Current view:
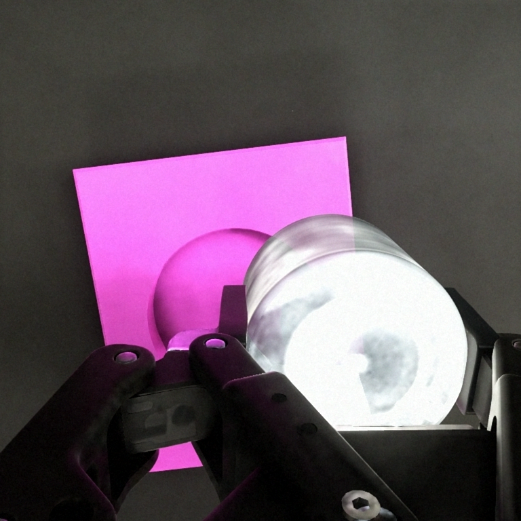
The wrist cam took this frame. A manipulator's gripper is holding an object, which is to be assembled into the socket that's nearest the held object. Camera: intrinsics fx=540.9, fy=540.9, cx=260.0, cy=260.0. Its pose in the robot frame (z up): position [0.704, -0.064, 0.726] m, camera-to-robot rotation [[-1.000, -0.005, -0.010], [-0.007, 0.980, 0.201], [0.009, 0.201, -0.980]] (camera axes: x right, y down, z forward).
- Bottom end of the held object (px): [322, 304]
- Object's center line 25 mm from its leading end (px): [334, 332]
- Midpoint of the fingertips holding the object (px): [332, 308]
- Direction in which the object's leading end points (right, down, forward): [-0.03, -0.26, 0.96]
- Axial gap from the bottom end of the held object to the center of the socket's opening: 2.9 mm
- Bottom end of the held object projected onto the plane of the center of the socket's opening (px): [321, 301]
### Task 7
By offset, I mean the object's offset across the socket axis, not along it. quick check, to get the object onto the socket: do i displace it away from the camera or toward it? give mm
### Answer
away from the camera, 2.9 mm
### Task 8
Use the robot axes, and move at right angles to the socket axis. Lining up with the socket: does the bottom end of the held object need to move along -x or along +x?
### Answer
+x
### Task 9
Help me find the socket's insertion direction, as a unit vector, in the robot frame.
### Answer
[0.00, 0.00, -1.00]
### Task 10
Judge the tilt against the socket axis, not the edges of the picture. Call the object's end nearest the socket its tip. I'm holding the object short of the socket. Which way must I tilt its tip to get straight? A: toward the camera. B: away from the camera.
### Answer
B
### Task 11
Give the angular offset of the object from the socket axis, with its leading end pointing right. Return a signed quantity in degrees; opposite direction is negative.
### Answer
-1
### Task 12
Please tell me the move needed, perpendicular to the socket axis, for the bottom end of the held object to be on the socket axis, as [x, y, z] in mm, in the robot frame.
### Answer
[31.4, 7.1, 0.0]
